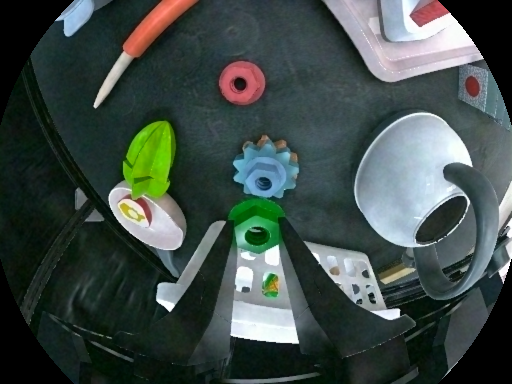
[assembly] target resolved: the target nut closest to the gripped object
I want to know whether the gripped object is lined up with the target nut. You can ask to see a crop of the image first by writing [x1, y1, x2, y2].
[200, 130, 310, 240]
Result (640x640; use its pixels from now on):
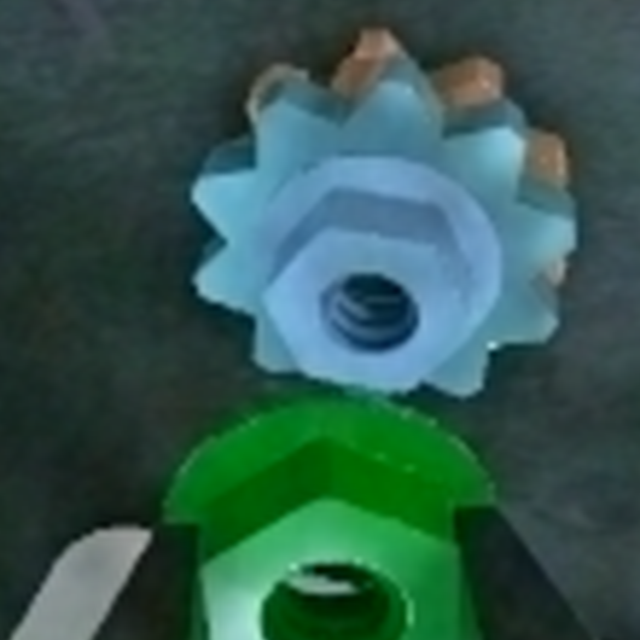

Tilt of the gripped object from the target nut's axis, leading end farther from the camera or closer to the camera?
Farther

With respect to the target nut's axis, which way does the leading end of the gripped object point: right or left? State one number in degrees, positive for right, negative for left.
-7.8

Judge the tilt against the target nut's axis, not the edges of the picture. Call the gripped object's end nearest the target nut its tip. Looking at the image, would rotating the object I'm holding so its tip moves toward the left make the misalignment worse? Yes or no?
Yes
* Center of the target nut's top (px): x=367, y=314
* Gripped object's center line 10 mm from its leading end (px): x=333, y=604
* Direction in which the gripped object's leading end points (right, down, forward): [-0.03, -0.44, 0.90]
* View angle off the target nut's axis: 37.7°
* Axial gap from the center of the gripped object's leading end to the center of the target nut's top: 37.1 mm
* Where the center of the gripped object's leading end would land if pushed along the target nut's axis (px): x=369, y=318
